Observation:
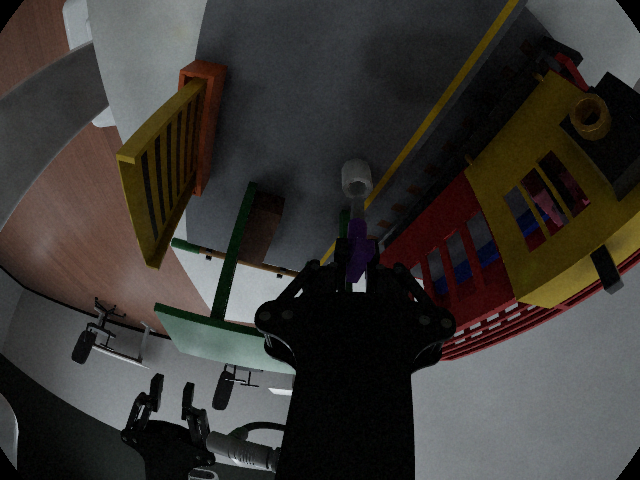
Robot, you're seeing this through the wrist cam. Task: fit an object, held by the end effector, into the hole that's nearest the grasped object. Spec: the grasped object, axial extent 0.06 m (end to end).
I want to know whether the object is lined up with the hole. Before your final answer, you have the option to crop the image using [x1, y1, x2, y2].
[300, 140, 400, 240]
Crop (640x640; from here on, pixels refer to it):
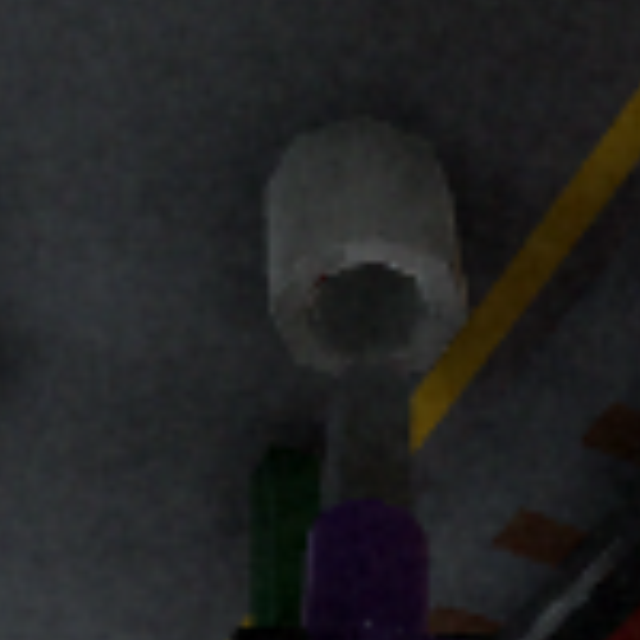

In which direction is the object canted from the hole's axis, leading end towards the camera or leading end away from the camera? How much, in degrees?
away, 1 deg

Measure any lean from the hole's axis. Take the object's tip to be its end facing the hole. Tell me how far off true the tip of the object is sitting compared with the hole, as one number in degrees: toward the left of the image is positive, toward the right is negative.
-4°

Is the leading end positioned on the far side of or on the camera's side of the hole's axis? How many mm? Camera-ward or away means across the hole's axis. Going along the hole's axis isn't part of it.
far side, 3.2 mm

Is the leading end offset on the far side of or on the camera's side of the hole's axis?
far side

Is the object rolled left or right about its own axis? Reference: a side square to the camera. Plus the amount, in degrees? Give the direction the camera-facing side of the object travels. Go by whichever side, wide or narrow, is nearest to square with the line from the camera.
Hard to tell from this view: somewhere between 11 deg left and 19 deg right. I'd look again from closer, or from another side.
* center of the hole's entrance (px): (369, 314)
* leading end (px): (369, 381)
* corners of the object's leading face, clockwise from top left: (348, 354), (405, 366), (389, 407), (333, 395)
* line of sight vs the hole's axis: 42 deg
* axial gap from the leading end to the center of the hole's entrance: 8.1 mm
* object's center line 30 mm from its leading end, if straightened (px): (384, 581)
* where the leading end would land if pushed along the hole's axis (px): (365, 334)
